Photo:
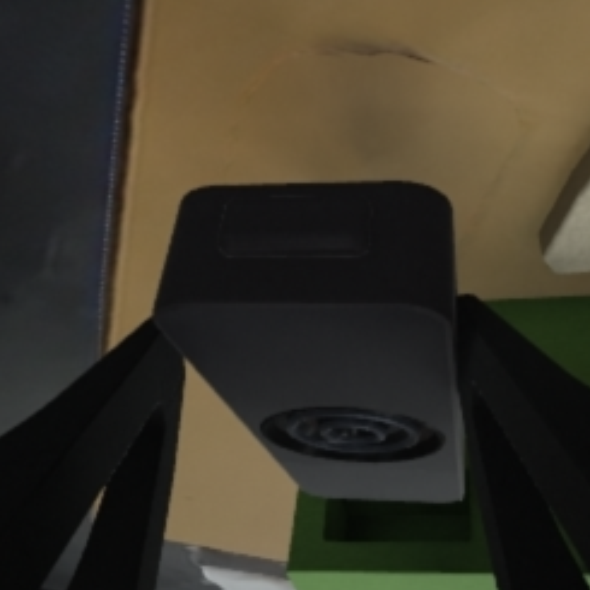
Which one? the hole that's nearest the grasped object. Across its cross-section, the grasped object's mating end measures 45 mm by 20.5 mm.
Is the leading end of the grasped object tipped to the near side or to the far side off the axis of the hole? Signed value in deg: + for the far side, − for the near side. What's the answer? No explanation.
14
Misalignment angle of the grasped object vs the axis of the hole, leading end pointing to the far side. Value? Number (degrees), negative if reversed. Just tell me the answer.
14
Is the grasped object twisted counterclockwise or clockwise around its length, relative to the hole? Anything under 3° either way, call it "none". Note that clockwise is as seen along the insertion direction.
none
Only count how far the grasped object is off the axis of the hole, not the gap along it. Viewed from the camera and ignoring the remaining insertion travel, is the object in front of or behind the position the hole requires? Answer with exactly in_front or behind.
in_front
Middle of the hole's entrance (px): [397, 504]
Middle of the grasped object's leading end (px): [386, 462]
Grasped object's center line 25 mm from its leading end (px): [376, 439]
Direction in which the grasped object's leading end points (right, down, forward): [0.13, 0.61, 0.78]
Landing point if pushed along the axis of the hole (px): [399, 509]
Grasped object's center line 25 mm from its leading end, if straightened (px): [373, 416]
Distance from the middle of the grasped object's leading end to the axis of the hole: 1.7 mm
